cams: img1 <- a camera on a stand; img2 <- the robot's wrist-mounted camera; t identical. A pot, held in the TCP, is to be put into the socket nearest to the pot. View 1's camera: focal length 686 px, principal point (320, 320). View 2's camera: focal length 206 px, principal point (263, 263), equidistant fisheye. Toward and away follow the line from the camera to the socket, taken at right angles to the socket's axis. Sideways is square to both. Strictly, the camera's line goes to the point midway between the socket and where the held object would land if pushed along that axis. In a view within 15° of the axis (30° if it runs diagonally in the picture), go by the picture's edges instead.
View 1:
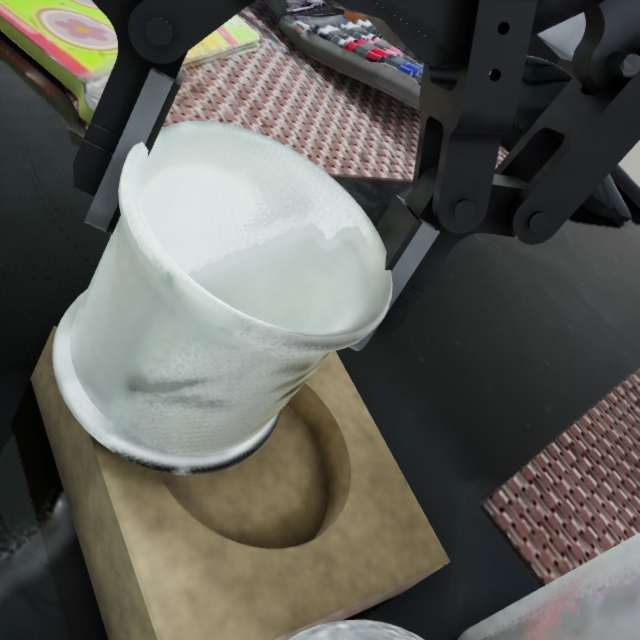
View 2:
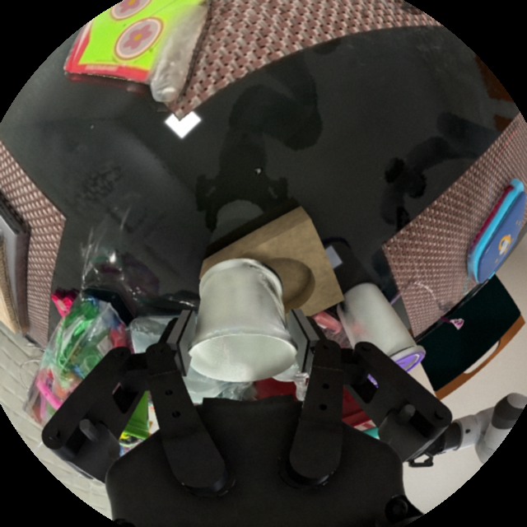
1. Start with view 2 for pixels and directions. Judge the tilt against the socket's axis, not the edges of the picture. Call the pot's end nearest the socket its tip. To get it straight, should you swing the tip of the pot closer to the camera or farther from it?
farther
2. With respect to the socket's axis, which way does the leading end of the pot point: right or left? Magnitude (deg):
1° right
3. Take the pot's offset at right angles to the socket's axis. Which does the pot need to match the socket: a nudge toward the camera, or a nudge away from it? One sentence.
It needs a nudge away from the camera.
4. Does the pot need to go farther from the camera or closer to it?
Farther from the camera, by 10.6 mm.
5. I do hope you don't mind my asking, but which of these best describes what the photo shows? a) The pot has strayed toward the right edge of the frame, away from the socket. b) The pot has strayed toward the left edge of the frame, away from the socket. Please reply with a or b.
b
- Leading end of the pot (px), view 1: (173, 371)
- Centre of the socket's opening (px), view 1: (255, 440)
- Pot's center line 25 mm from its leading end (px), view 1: (208, 318)
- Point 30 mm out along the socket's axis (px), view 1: (306, 383)
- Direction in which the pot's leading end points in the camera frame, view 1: [-0.50, 0.59, 0.63]
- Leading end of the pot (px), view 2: (241, 291)
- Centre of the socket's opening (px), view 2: (277, 290)
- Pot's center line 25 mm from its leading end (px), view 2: (241, 316)
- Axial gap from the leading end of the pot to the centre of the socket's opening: 7.1 mm
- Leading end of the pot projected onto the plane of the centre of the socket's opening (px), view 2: (241, 285)
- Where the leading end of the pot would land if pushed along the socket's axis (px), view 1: (163, 386)
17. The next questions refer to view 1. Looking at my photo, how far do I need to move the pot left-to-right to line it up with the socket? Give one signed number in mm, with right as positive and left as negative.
+30.4 mm
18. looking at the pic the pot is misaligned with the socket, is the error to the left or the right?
to the left
